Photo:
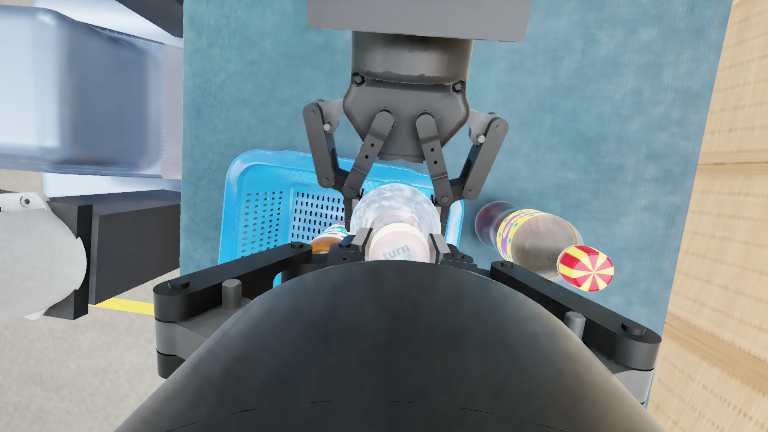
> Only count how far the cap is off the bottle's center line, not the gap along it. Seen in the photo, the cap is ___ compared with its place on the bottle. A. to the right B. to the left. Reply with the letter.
A
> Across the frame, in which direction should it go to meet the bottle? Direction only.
left
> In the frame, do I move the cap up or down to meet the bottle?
up
